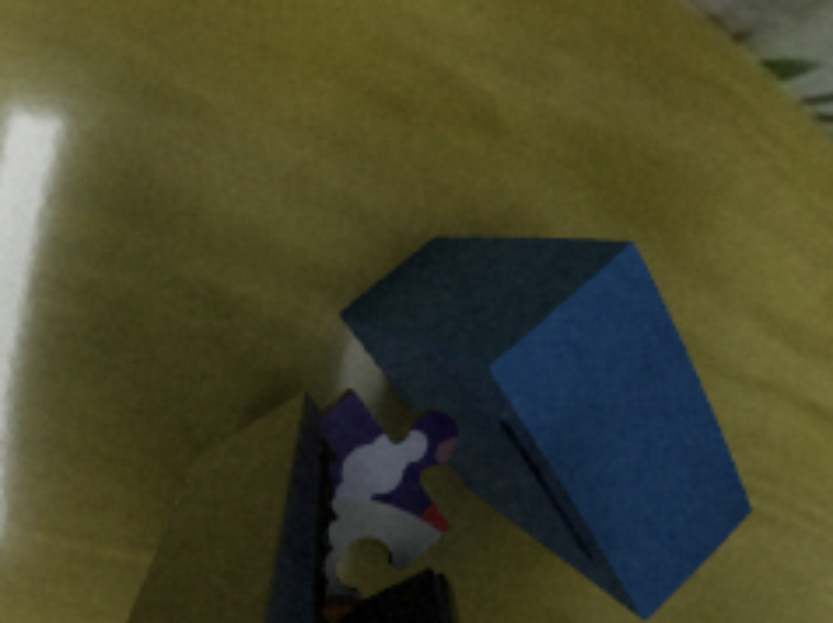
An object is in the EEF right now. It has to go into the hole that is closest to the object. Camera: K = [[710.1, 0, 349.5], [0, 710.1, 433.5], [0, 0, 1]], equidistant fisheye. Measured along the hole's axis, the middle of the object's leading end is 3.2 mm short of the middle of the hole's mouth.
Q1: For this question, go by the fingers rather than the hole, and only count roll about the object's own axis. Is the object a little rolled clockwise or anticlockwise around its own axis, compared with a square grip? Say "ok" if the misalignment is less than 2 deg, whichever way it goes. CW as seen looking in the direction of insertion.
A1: ok

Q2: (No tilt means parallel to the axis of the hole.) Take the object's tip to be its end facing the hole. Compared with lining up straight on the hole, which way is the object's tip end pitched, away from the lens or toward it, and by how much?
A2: Away from the lens, 5°

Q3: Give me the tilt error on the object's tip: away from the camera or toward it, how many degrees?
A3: Away from the camera, 5°

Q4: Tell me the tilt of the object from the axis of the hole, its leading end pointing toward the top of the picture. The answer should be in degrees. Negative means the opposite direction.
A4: +1

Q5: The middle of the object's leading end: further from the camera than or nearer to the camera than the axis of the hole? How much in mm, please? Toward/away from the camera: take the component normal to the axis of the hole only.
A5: Hard to tell from this view: somewhere between 3.0 mm further and 13.0 mm further. A closer look or another angle would help.

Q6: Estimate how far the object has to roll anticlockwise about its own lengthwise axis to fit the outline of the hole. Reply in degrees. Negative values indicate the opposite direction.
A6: +2

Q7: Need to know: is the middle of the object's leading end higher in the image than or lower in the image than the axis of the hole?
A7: Higher

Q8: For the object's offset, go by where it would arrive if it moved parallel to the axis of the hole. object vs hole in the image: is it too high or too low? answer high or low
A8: high

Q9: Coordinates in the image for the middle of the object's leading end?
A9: (451,419)

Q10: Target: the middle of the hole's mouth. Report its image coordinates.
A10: (549,494)

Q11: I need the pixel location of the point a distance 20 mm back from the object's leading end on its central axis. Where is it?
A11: (357,500)

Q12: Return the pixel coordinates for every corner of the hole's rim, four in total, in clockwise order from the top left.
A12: (494,416), (507,422), (596,563), (583,554)

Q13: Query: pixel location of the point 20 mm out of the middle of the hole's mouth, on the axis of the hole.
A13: (453,580)

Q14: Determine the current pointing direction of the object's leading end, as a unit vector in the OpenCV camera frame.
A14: [0.76, -0.64, 0.14]

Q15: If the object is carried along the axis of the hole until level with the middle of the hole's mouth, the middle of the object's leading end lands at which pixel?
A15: (465,407)

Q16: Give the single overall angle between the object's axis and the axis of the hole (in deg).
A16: 5 deg
